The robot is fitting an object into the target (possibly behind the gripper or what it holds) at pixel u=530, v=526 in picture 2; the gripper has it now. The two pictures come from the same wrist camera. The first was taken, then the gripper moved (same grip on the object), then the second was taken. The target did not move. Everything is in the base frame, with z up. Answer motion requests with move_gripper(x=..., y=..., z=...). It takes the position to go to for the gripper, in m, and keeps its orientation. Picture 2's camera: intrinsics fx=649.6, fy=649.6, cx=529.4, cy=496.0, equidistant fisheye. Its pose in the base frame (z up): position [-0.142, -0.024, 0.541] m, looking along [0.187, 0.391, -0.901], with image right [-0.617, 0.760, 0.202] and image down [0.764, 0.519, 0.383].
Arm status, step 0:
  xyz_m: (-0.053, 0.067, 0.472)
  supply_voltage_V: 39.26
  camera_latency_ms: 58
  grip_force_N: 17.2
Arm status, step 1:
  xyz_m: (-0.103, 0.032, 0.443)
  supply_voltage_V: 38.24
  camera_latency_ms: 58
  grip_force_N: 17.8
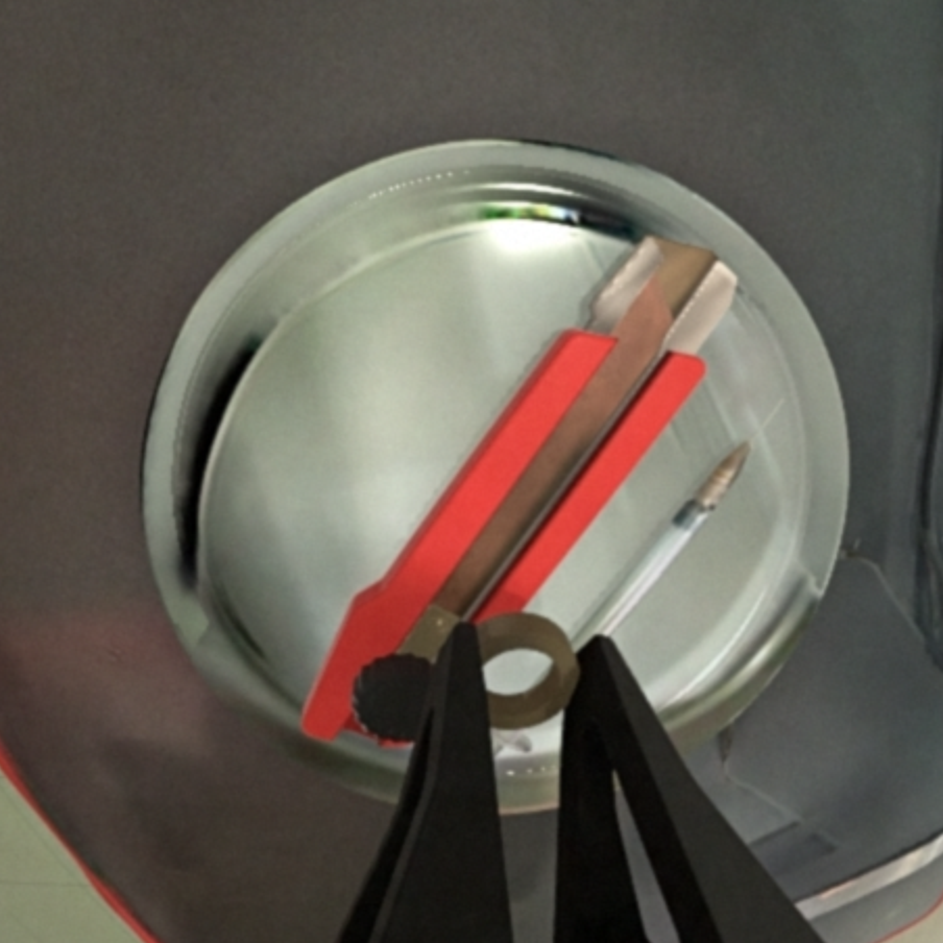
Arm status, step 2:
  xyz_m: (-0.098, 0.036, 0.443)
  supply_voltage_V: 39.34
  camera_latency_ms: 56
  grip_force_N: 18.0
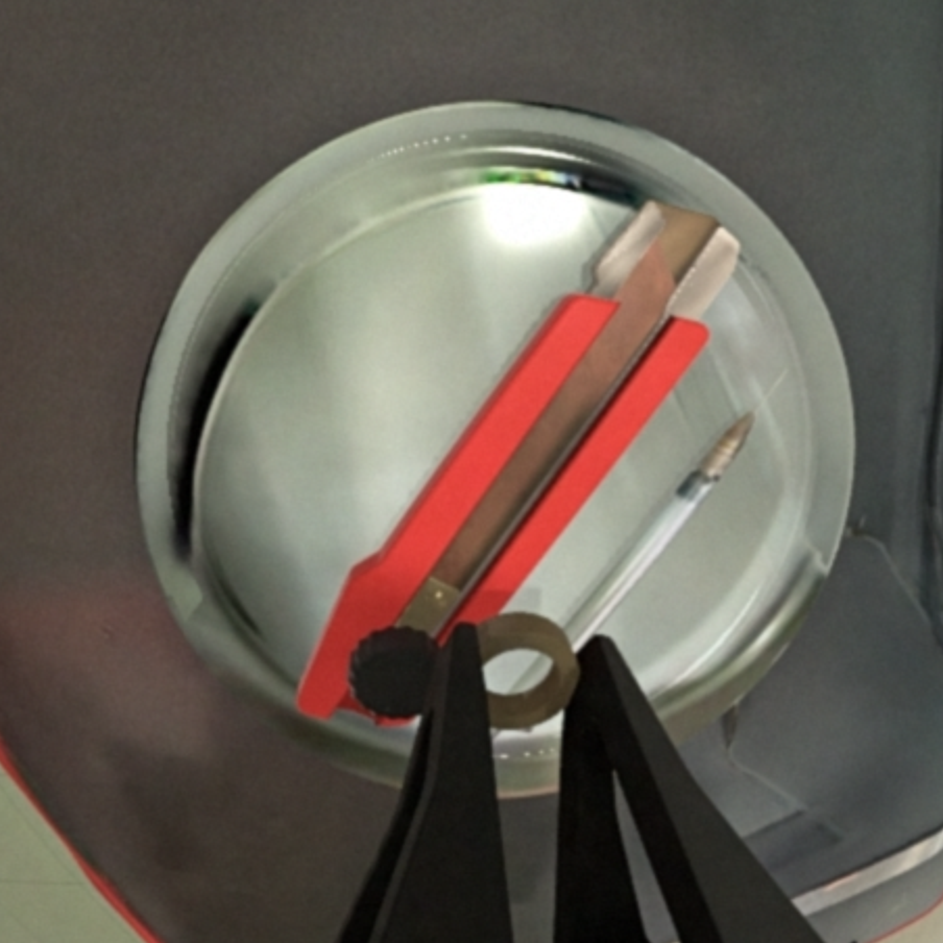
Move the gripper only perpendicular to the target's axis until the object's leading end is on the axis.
move_gripper(x=-0.120, y=0.026, z=0.443)
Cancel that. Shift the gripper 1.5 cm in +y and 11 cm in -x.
move_gripper(x=-0.208, y=0.051, z=0.443)
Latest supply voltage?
39.34 V
